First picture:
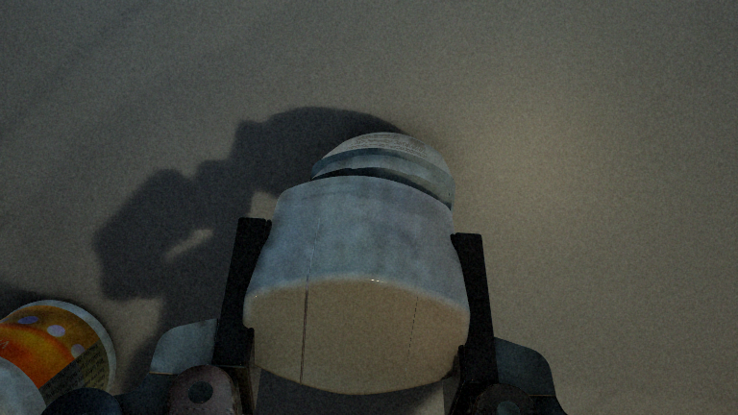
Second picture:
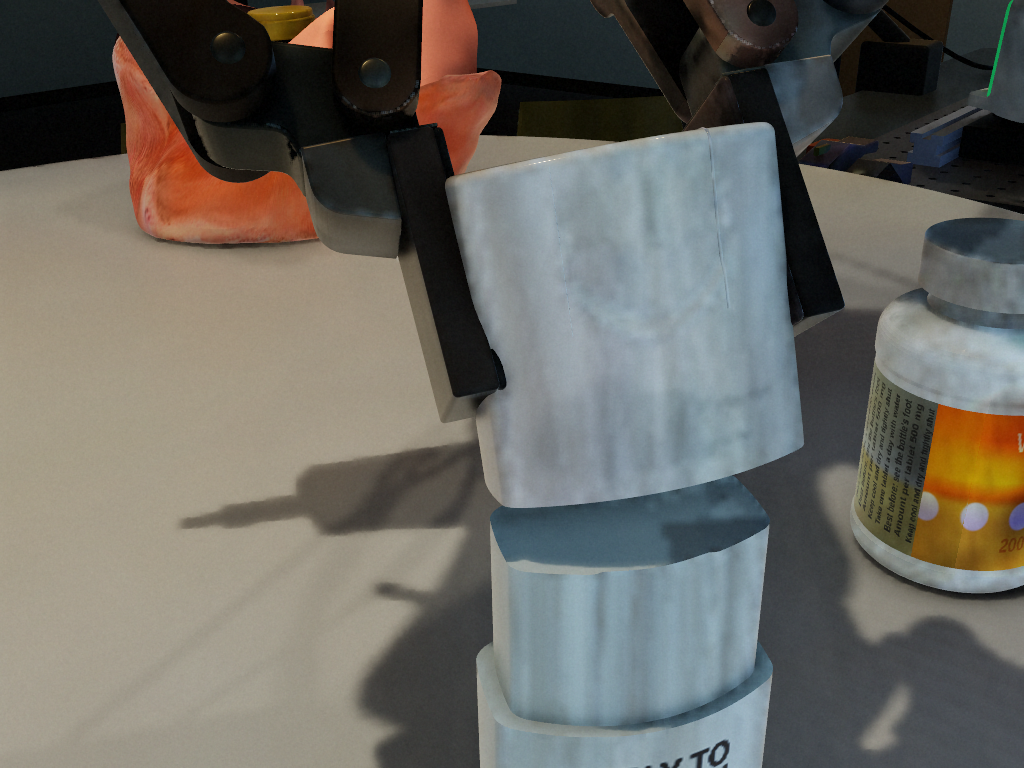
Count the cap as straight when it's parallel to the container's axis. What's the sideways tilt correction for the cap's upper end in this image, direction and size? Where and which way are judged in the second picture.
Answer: Right, 10°
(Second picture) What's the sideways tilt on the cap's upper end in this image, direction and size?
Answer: Left, 10°
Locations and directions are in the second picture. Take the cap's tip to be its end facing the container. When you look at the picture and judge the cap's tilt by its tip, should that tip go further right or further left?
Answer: The tip should go further left.
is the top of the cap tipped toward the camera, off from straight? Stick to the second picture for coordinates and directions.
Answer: no
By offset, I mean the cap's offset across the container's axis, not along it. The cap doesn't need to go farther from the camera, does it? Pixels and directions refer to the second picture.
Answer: No, it doesn't.
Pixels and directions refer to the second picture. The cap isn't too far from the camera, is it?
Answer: Yes, it is.
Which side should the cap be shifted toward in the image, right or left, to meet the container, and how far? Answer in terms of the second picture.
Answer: Left, 1.7 mm
